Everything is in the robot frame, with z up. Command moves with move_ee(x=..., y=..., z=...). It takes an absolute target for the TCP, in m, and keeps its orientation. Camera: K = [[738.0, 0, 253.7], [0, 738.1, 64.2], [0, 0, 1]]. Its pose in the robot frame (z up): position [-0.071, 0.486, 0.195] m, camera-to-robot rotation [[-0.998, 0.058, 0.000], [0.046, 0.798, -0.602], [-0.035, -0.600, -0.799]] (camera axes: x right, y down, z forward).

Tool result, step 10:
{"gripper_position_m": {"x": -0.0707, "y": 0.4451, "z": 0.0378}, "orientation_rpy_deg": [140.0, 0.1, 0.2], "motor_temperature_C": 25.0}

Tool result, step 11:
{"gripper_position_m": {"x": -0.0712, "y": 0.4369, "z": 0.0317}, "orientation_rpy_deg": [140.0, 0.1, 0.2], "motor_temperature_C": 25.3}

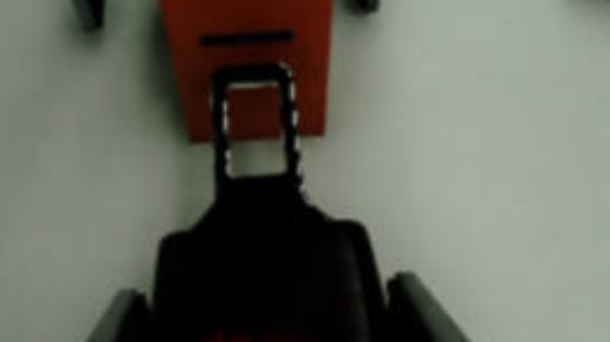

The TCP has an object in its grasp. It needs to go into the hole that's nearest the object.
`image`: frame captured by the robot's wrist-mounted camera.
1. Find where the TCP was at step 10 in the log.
{"x": -0.0707, "y": 0.4451, "z": 0.0378}

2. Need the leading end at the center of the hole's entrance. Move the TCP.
move_ee(x=-0.0706, y=0.4294, z=0.0333)
